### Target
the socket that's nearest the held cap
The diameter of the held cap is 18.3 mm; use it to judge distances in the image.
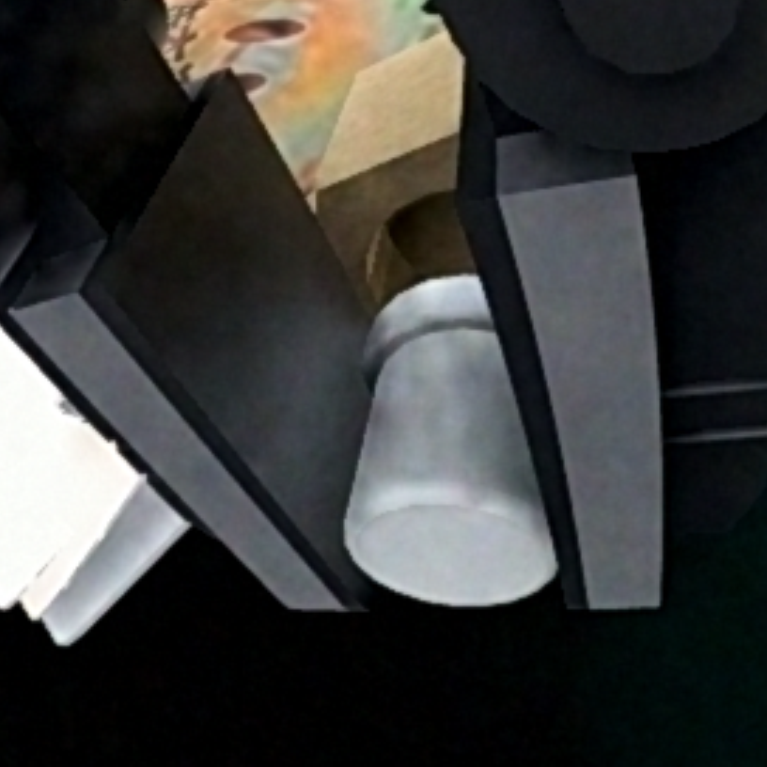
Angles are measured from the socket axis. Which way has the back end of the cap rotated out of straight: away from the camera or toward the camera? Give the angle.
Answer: Toward the camera, 2°
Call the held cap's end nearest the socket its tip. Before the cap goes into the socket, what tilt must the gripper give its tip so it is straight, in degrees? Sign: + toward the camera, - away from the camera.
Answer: +2°
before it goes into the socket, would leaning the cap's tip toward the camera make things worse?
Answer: no
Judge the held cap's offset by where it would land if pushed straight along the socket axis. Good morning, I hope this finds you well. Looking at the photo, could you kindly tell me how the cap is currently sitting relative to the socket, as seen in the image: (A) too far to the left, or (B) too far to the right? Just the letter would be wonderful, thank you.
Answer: B
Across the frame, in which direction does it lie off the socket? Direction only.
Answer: right
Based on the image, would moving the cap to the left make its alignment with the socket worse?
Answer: No
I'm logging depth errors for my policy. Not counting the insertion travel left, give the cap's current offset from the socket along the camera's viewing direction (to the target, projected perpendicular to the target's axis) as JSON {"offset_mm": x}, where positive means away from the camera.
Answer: {"offset_mm": -2.9}
